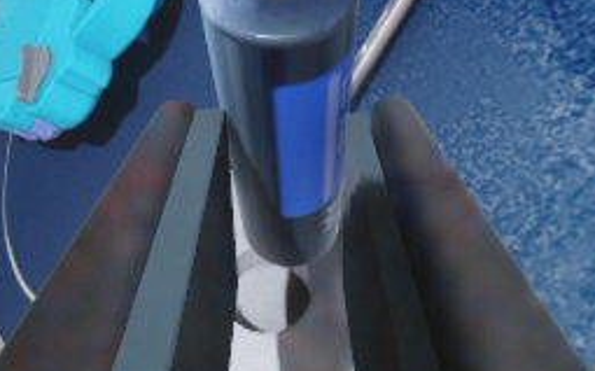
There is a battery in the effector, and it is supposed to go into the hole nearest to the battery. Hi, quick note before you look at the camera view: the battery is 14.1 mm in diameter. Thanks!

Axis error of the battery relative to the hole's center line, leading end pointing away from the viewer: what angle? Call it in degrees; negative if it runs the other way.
-4
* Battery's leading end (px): (290, 224)
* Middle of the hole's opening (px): (266, 288)
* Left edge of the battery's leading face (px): (243, 230)
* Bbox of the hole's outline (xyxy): [220, 246, 311, 333]
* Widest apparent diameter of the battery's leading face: 96 px
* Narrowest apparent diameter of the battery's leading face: 85 px
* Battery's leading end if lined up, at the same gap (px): (253, 225)
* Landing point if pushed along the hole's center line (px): (294, 288)
